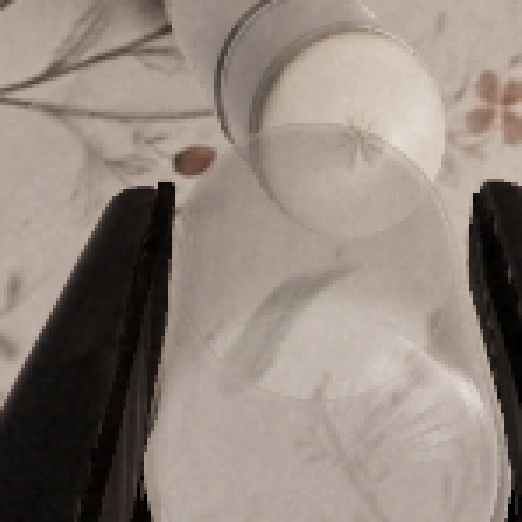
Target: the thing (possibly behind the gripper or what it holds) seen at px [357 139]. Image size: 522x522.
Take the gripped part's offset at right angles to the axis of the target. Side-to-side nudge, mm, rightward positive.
10 mm
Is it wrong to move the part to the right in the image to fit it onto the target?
No
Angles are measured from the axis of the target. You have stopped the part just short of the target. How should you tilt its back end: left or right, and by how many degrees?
Right, 12°
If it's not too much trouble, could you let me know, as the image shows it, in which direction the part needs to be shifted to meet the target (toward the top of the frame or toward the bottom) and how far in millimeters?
Toward the top of the frame, 4 mm
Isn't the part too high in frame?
No
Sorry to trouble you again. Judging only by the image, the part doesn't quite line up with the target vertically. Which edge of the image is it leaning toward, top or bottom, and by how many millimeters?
Bottom, 4 mm
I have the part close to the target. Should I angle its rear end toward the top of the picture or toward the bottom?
Top
